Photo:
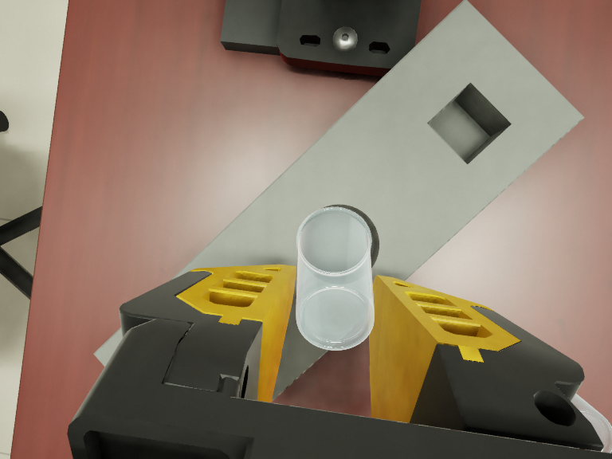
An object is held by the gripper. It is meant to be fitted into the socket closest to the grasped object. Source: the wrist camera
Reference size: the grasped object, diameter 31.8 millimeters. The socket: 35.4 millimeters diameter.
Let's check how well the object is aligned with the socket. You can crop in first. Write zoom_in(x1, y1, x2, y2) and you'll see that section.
zoom_in(220, 170, 410, 360)
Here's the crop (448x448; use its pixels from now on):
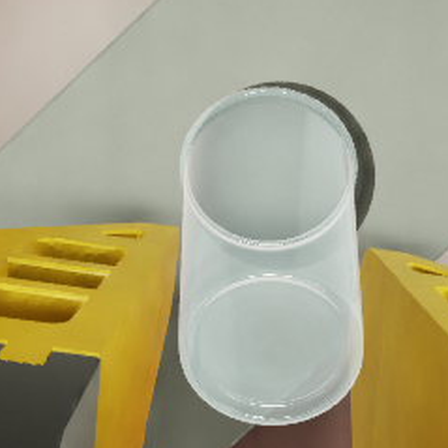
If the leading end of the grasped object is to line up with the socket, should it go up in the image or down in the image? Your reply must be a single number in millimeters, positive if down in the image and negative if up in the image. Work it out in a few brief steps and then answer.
Leading end at (267,169), socket at (279,175)
Gap along the axis ≈ 6.9 mm
Pushed straight in, it lands at (268,167)
Its miss has a component of 7.8 px up in the image
Scale that way ≈ 5.31 px/mm
Offset = 7.8 / 5.31 = 1.5 mm
Final answer: 1.5
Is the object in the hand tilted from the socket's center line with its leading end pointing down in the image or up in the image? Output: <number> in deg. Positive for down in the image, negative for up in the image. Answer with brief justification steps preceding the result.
Leading end at (267,169)
50 mm back along its center line: (270,329)
If it were straight, that would be at (264,182)
The difference has a component of 150.6 px down in the image
At about 7.71 px/mm, that's 150.6 / 7.71 = 19.5 mm
Its back end leans asin(19.5 / 50) = 23° that way, so its leading end points up in the image
Final answer: -23
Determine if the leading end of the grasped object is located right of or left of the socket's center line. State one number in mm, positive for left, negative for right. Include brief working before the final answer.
Leading end at (267,169), socket at (279,175)
Gap along the axis ≈ 6.9 mm
Pushed straight in, it lands at (268,167)
Its miss has a component of 11.5 px left
Scale that way ≈ 5.33 px/mm
Offset = 11.5 / 5.33 = 2.2 mm
Final answer: 2.2
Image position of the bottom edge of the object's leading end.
(267,246)
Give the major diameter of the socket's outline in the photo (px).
190 px
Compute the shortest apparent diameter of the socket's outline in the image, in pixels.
187 px
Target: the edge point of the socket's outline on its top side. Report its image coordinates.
(279,81)
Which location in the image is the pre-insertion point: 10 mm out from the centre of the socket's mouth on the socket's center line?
(279,178)
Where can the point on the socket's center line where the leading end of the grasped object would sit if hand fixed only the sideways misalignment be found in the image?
(279,177)
